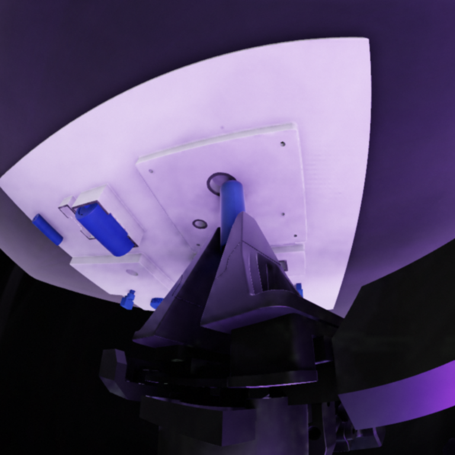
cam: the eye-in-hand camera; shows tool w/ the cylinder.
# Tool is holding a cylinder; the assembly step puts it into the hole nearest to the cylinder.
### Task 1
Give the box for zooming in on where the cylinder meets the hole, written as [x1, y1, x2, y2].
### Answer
[190, 150, 290, 250]
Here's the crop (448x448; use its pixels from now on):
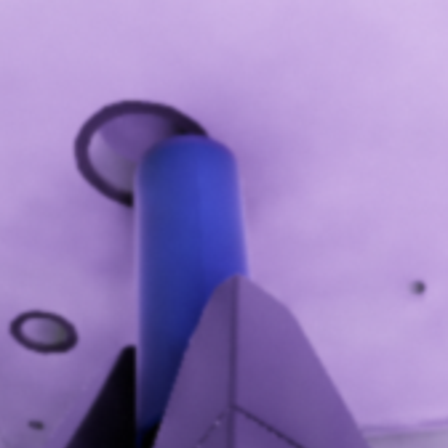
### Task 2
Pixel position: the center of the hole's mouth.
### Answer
[144, 157]
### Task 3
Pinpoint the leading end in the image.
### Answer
[187, 172]
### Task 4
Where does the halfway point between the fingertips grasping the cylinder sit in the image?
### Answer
[200, 322]
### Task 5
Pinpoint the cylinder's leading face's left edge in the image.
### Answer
[135, 169]
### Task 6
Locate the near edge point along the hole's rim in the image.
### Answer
[150, 114]
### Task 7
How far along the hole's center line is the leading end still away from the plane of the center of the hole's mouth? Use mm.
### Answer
3.3 mm
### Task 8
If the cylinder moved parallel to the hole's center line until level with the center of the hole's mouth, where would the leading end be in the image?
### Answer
[189, 158]
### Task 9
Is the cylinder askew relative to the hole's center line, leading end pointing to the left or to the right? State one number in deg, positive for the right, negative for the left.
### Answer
-7
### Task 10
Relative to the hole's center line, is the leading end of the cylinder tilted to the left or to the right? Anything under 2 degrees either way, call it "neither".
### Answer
left
